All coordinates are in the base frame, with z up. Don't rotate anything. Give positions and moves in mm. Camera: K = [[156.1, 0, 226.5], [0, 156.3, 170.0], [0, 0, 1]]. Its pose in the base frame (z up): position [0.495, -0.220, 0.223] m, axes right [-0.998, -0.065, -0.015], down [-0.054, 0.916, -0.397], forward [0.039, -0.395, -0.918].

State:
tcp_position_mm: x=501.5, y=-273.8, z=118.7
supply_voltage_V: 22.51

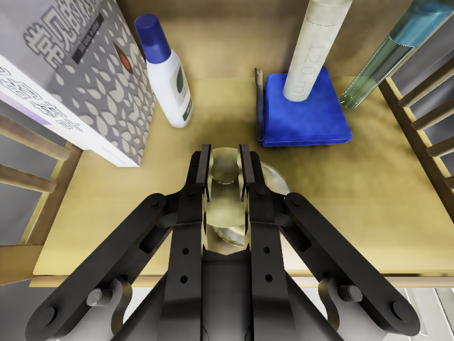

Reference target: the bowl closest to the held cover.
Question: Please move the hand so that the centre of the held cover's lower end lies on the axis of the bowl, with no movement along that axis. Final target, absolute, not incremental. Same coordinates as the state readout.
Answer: x=476.4, y=-268.9, z=118.7
